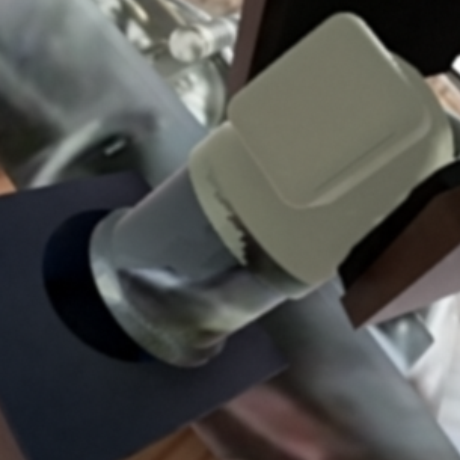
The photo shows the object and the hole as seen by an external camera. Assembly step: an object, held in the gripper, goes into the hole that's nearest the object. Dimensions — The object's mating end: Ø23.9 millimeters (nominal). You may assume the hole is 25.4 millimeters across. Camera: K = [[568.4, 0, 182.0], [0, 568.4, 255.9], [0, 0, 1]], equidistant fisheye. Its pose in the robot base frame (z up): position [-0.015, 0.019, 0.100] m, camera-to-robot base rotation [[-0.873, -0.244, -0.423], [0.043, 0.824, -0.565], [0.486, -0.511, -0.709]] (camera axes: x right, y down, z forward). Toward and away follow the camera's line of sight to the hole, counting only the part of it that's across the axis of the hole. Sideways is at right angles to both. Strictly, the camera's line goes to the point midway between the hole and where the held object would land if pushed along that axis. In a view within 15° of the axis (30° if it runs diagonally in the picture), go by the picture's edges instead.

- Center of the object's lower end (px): [158, 287]
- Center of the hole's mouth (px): [125, 280]
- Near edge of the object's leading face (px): [127, 332]
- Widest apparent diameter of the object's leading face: 174 px
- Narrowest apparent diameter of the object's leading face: 92 px
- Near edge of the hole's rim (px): [74, 335]
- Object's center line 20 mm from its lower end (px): [271, 205]
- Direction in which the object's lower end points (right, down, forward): [-0.71, 0.53, 0.47]
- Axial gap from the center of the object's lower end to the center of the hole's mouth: 0.0049 m
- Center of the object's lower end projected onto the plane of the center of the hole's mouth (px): [143, 303]
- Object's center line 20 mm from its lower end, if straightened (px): [239, 204]
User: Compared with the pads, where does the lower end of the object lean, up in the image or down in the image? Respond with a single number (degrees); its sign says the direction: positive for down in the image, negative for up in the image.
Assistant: 2.1
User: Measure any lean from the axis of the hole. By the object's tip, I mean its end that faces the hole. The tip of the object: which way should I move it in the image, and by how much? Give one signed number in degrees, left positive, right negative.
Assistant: -9.0°
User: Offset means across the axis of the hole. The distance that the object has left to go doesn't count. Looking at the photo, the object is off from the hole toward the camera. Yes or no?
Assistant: Yes
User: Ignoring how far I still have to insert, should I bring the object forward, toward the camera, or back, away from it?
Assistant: I should bring it back.
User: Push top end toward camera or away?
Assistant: toward
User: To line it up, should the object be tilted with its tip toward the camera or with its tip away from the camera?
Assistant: Tilt it 16.7° with its tip away from the camera.
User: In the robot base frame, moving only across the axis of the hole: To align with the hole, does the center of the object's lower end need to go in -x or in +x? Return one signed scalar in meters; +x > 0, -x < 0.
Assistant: 0.0028
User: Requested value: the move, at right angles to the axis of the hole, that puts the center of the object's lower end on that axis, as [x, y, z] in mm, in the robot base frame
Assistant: [2.8, -3.1, 0.0]
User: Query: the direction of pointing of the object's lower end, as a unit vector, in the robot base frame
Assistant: [0.29, 0.14, -0.95]
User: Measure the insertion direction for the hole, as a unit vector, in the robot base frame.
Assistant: [0.00, 0.00, -1.00]
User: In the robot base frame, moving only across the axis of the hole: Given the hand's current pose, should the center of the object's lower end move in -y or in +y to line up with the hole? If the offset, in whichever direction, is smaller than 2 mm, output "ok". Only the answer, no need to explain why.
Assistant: -y
